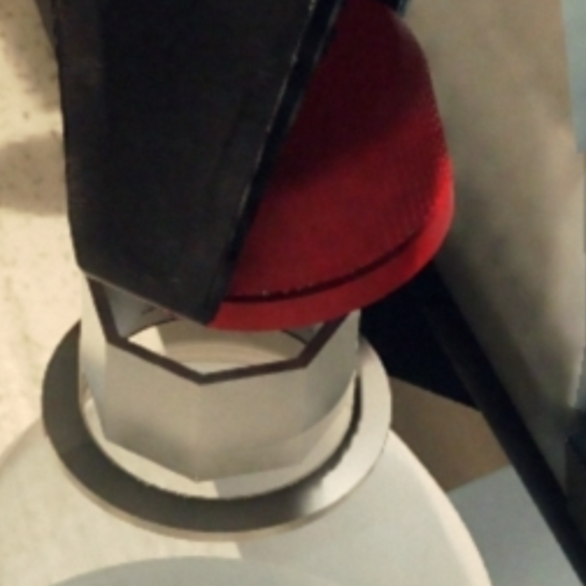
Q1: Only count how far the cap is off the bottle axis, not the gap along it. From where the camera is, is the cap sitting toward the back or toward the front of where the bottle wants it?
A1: back
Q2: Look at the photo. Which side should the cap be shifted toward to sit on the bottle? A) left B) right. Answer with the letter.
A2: A
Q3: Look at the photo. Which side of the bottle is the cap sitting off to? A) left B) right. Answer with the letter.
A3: B
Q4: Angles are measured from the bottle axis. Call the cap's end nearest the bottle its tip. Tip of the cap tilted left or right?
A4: Right
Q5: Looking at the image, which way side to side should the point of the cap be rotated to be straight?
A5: Left
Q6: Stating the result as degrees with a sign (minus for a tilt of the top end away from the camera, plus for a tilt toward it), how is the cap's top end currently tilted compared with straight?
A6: -6°
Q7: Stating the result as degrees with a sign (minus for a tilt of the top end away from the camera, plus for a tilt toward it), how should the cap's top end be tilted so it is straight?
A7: +6°
